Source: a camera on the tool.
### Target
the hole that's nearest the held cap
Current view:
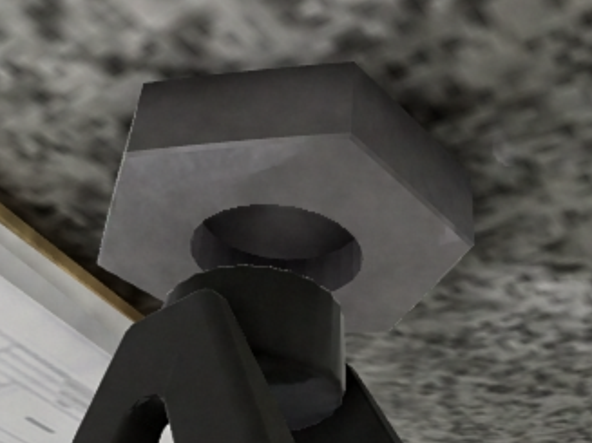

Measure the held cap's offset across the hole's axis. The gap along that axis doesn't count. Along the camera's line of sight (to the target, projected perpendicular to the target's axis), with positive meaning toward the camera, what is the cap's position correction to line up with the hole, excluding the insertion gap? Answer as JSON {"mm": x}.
{"mm": -8.1}
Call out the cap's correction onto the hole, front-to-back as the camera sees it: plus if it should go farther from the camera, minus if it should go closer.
+8.1 mm
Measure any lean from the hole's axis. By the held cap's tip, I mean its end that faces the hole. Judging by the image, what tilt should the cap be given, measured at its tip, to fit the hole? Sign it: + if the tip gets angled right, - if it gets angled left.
2.6°
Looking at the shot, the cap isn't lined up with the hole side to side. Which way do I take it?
Right
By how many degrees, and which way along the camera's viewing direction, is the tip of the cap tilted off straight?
3.3° away from the camera
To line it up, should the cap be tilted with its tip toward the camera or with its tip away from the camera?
Tilt it 3.3° with its tip toward the camera.
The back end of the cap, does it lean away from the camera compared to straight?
No
